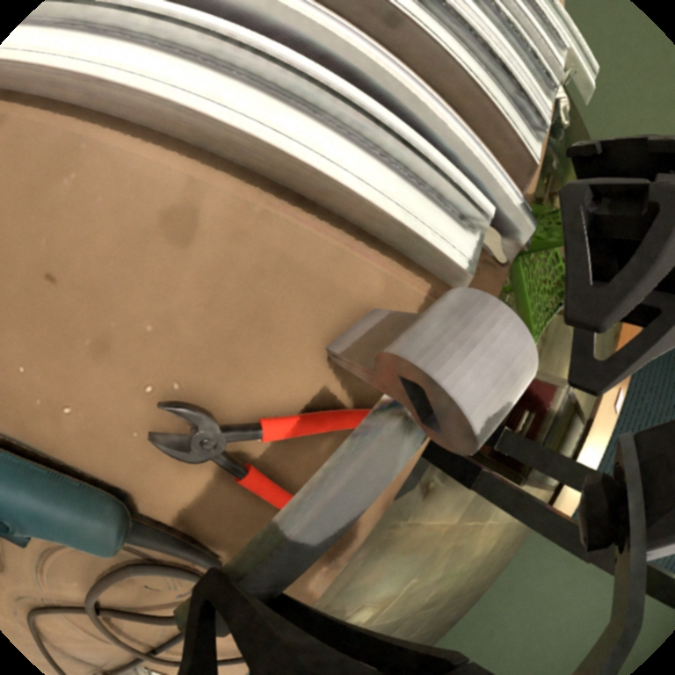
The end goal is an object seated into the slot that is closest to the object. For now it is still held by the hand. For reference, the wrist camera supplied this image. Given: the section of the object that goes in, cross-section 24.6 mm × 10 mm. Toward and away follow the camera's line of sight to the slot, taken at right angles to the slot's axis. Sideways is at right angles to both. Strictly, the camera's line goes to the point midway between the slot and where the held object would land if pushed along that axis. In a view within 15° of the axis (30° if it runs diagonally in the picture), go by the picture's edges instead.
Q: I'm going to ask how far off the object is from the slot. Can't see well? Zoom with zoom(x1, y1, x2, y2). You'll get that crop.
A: zoom(100, 295, 480, 675)
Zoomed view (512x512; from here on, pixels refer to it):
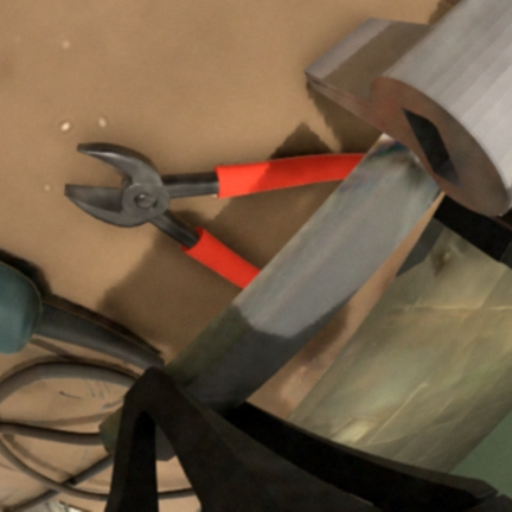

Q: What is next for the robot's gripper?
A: Tilt the object's back end 7.6 degrees up in the image and 5.4 degrees towards the camera, pivoting on its leading end. Roll it 5.8 degrees counterclockwise, as seen from its back end. Shift the object 1.6 mm towards the camera. Then push it straight in.

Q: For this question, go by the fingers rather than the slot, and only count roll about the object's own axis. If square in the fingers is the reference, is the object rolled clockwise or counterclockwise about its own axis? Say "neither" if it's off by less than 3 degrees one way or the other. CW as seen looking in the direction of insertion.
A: Clockwise

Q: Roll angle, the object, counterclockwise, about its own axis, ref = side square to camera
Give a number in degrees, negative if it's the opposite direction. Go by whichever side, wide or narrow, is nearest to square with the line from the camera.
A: 35.8

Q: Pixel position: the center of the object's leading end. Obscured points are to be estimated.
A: [416, 164]

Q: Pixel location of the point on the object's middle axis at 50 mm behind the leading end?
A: [287, 310]

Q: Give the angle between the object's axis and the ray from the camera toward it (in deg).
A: 80.0 degrees

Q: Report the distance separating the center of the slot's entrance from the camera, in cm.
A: 10.9 cm

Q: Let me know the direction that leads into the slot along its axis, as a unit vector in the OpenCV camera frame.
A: [0.75, -0.60, 0.26]

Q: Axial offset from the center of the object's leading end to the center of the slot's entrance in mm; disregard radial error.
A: 5.7 mm

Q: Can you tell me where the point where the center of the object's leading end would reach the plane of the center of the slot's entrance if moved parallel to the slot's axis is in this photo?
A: [431, 150]

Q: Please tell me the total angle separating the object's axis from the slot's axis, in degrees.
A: 9.3 degrees
